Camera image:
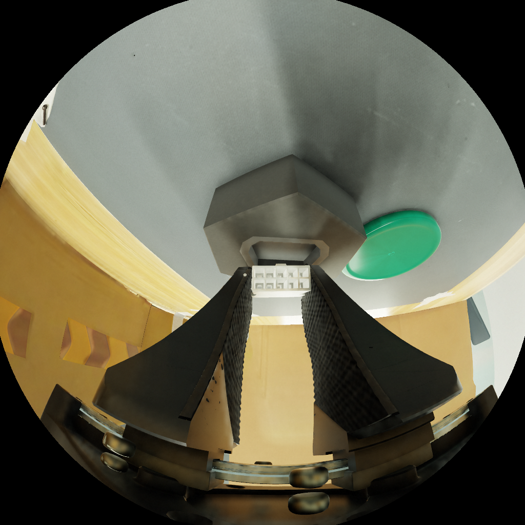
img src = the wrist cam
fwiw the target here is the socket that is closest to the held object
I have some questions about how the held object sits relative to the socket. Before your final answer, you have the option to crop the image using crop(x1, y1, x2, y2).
crop(200, 170, 360, 330)
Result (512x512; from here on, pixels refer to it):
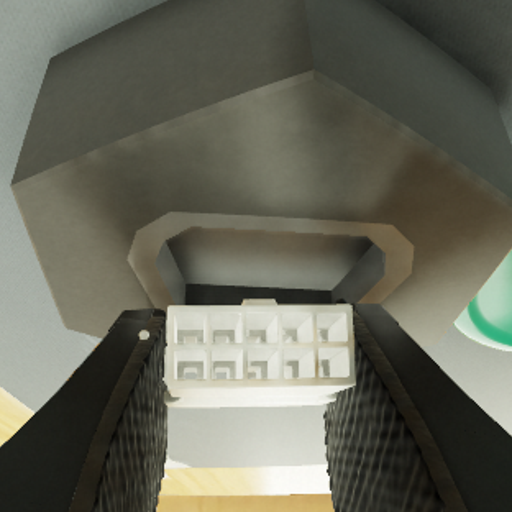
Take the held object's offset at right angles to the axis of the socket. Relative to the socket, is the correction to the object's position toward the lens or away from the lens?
Away from the lens
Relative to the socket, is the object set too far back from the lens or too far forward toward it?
Too far forward toward the lens, 5.9 mm.
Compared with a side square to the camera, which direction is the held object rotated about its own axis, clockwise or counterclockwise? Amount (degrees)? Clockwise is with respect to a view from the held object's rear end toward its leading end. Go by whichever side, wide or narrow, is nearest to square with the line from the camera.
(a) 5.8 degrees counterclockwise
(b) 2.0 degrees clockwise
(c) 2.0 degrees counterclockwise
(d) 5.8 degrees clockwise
d
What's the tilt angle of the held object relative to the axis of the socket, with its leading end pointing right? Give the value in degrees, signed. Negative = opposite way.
-1.3
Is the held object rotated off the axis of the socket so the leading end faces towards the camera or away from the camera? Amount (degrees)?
Towards, 15.5 degrees
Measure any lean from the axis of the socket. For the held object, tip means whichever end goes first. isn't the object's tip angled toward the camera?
yes
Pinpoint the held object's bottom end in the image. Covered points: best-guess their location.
(251, 316)
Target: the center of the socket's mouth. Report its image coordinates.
(269, 282)
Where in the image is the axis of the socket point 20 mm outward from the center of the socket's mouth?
(270, 407)
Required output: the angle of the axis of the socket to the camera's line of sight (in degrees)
59.5 degrees
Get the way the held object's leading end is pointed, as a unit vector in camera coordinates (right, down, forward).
[-0.01, -0.97, 0.24]
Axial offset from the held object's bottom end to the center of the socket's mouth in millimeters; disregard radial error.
8.8 mm
